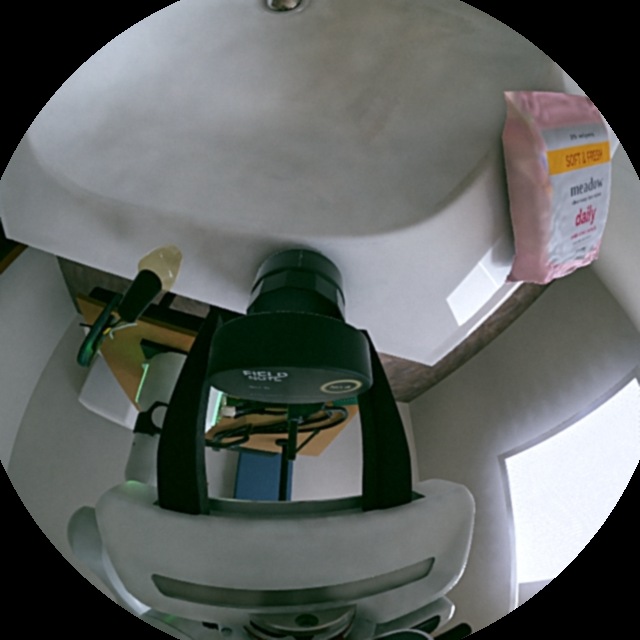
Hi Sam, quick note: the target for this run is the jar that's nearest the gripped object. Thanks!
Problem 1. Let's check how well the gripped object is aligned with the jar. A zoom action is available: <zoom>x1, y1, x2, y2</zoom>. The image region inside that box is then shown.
<zoom>130, 180, 420, 470</zoom>
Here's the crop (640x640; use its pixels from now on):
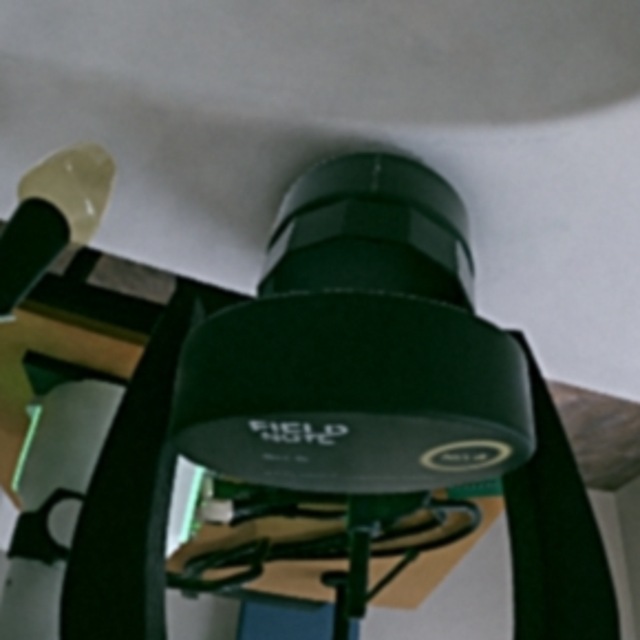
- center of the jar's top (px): [363, 322]
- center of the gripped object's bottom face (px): [352, 375]
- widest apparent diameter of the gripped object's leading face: 343 px
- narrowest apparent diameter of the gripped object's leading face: 137 px
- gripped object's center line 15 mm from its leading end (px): [351, 443]
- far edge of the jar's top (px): [355, 385]
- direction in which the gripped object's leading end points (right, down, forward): [-0.03, -0.88, 0.48]
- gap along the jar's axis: 38.0 mm
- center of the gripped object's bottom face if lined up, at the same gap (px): [350, 434]
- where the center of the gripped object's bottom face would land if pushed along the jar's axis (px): [367, 258]
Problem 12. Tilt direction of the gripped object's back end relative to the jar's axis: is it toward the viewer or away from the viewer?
away
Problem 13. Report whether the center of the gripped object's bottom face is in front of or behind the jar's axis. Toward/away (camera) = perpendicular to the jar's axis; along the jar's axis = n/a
in front
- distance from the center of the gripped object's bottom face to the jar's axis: 25.3 mm
